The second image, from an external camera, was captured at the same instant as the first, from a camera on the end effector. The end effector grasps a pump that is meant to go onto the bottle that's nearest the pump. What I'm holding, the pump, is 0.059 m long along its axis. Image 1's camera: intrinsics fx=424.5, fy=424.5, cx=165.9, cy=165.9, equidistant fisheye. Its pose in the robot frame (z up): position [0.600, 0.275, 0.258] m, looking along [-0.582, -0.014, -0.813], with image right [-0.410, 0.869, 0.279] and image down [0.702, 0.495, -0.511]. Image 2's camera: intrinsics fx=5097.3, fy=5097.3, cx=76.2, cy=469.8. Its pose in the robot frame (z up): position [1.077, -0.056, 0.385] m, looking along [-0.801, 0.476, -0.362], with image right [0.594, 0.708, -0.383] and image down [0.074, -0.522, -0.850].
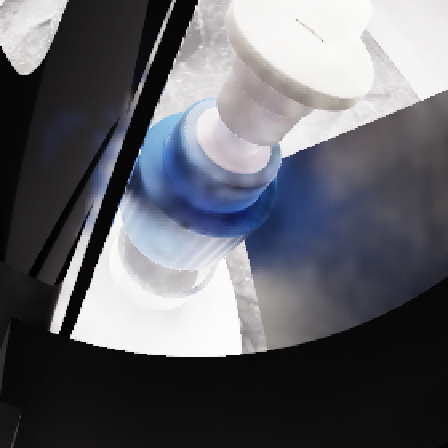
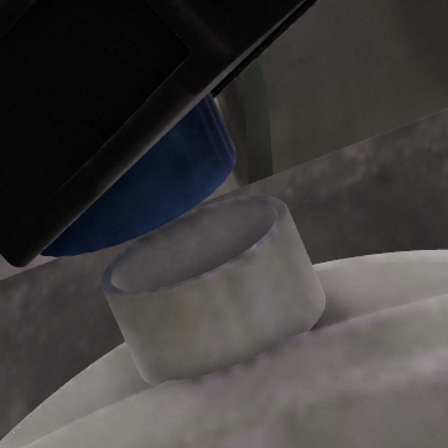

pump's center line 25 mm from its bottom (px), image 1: (221,156)
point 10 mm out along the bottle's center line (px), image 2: (164,177)
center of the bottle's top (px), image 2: (193,244)
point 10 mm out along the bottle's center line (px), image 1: (182,232)
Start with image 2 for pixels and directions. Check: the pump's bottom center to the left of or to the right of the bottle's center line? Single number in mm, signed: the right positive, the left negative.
-5.0
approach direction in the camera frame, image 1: [-0.28, 0.51, 0.81]
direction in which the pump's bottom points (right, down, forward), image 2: [0.39, 0.85, 0.36]
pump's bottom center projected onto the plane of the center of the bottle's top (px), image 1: (172,224)
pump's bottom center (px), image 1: (181,212)
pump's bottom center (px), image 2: (132,201)
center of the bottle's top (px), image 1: (170,247)
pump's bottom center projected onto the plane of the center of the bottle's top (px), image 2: (153,251)
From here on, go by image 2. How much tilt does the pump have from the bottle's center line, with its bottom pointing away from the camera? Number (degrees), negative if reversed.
0
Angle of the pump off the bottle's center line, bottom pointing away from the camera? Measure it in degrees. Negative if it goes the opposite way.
0
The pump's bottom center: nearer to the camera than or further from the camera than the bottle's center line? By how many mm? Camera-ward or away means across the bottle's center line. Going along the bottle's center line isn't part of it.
3.8 mm further
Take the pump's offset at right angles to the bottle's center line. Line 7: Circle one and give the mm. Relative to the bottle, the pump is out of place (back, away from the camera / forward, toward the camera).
Back, away from the camera, 3.8 mm
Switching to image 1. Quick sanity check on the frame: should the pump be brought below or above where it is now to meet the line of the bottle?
Below
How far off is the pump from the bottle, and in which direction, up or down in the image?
6.3 mm up
